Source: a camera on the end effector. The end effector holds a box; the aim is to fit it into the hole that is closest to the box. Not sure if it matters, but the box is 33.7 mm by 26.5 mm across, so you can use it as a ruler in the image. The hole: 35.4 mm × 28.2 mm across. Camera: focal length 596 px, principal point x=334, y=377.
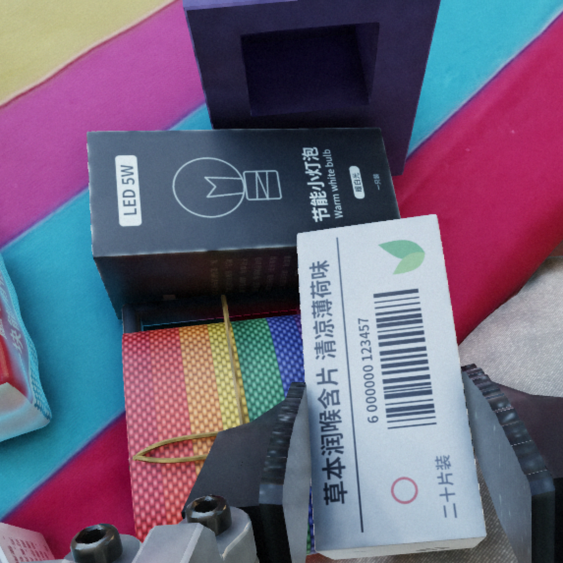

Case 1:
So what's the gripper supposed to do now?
Swing the box's rear end 4° right and 4° farther from the camera, pivoting on its leading end. Twist it 9° clockwise, as seen from its rear end. Move the box 6.8 mm left and 8.0 mm closer to the camera. Then push it straight in.
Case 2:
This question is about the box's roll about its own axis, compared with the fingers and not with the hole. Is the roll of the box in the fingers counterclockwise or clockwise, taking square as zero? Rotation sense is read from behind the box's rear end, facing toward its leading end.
Counterclockwise
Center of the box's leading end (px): x=369, y=251
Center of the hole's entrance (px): x=310, y=72
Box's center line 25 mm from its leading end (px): x=379, y=341
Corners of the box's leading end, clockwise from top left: x=295, y=231, x=436, y=211, x=434, y=269, x=313, y=284
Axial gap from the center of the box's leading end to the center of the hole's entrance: 51.8 mm
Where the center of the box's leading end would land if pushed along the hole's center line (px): x=338, y=89
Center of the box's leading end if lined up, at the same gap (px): x=340, y=241
